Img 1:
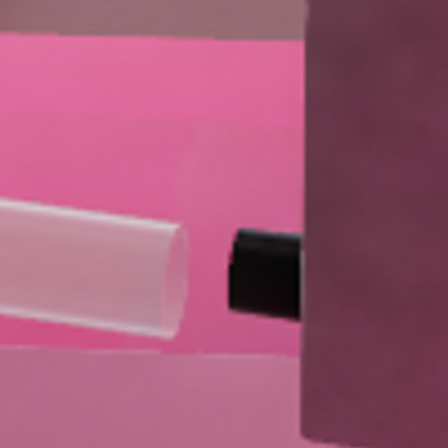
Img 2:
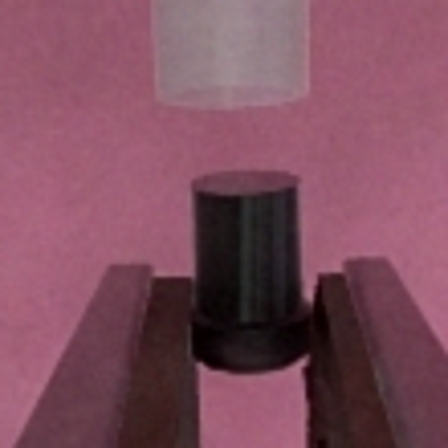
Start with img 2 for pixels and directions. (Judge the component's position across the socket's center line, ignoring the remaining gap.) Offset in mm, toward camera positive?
2 mm

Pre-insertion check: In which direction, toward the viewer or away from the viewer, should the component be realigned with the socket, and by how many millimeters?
Away from the viewer, 2 mm

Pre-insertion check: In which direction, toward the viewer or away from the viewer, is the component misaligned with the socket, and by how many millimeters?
Toward the viewer, 2 mm

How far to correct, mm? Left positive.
1 mm

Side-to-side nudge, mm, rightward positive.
-1 mm
